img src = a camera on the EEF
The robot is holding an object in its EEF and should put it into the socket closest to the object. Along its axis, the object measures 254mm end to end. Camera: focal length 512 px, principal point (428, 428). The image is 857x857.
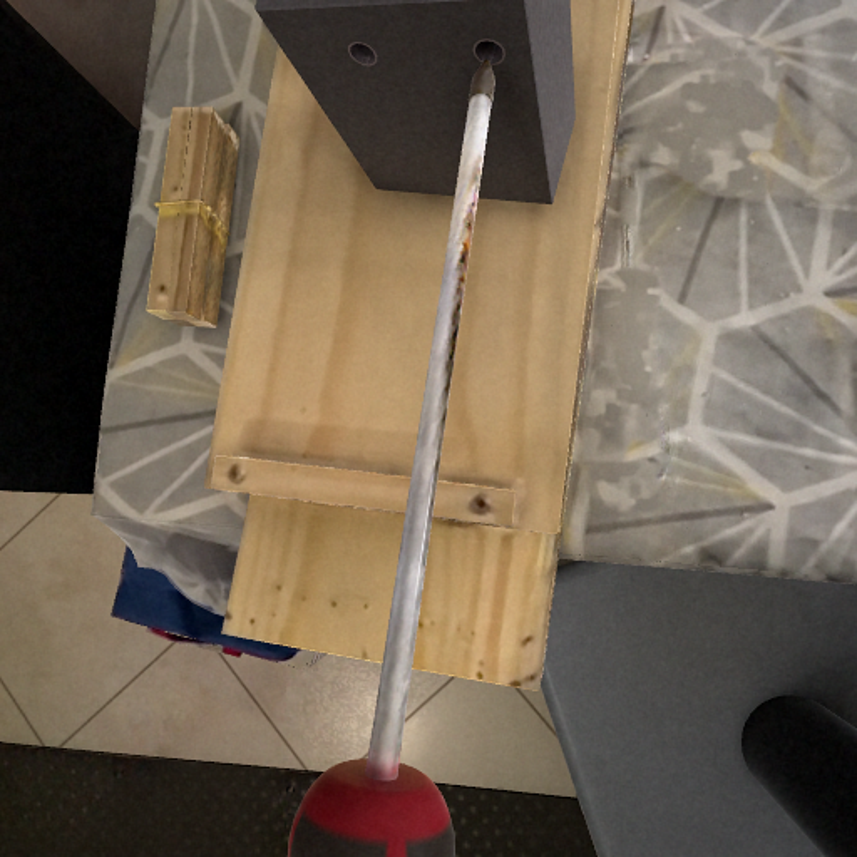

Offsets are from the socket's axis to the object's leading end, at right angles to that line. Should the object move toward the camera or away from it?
away

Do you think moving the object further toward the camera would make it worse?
Yes

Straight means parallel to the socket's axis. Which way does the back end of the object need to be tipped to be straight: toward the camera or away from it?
The back end needs to be tipped away from the camera.

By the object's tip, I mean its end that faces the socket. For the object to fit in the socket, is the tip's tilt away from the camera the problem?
Yes

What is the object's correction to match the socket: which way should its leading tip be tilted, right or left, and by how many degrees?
Right, 7 degrees

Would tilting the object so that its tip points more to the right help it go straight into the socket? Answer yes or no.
yes

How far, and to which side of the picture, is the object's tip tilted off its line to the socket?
7° to the left
